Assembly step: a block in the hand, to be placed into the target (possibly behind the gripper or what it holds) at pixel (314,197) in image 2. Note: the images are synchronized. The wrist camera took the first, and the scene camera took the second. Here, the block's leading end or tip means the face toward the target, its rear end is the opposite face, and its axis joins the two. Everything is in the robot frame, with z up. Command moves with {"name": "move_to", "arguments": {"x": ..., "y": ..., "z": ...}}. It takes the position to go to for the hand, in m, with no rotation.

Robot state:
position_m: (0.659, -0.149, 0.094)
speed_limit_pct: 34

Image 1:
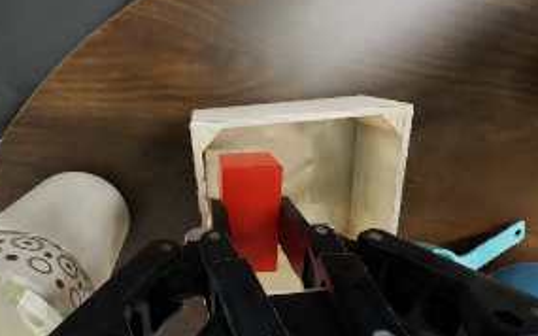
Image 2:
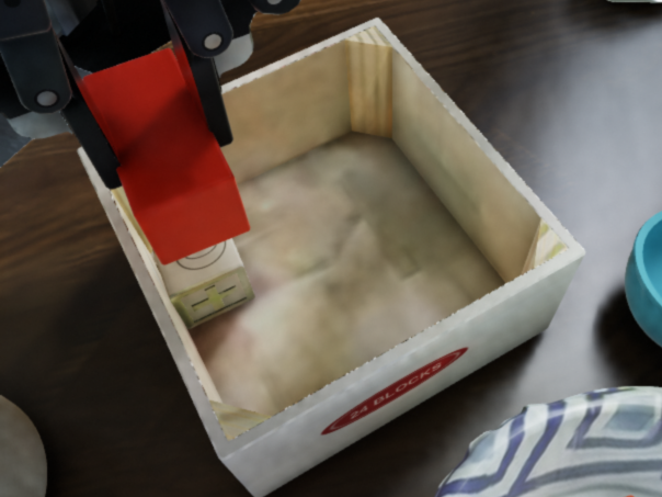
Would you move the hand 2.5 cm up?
{"name": "move_to", "arguments": {"x": 0.659, "y": -0.149, "z": 0.119}}

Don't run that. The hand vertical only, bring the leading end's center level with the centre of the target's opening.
{"name": "move_to", "arguments": {"x": 0.659, "y": -0.149, "z": 0.080}}
